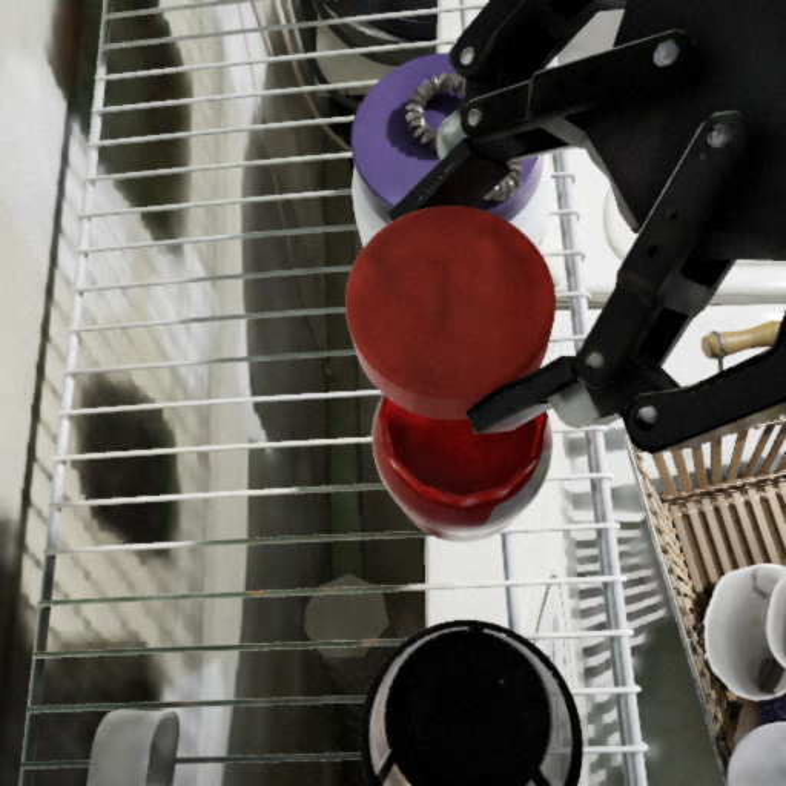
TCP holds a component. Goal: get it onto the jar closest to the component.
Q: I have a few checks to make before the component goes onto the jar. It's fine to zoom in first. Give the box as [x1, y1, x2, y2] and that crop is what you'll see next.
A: [240, 100, 700, 560]
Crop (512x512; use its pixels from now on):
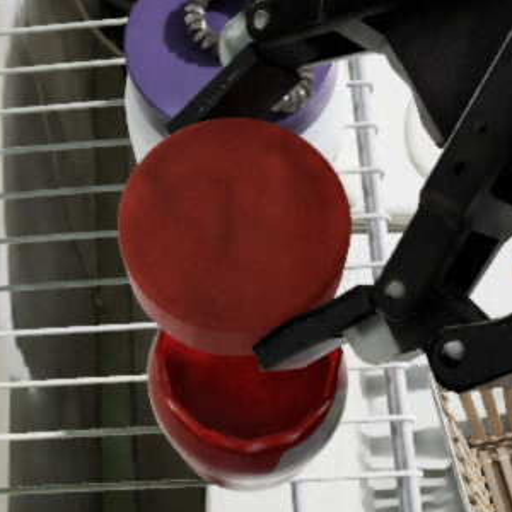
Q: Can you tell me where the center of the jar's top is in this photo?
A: [247, 350]
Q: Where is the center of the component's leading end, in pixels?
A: [233, 251]
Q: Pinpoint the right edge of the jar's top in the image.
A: [342, 352]
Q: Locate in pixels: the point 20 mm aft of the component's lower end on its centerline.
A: [233, 222]
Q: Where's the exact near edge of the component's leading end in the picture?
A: [231, 357]
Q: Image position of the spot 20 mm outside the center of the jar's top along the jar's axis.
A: [248, 332]
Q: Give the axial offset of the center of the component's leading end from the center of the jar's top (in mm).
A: 20.2 mm
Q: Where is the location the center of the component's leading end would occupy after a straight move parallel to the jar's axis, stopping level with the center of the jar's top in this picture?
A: [234, 275]
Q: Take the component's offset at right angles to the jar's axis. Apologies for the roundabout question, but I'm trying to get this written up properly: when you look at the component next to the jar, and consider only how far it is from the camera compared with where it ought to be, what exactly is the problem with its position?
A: It's too far from the camera
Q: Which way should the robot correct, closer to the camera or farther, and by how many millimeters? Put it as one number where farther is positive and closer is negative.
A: -24.5 mm
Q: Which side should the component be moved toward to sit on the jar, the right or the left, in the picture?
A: right
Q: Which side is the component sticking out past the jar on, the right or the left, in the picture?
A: left
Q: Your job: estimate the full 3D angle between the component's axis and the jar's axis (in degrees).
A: 0°
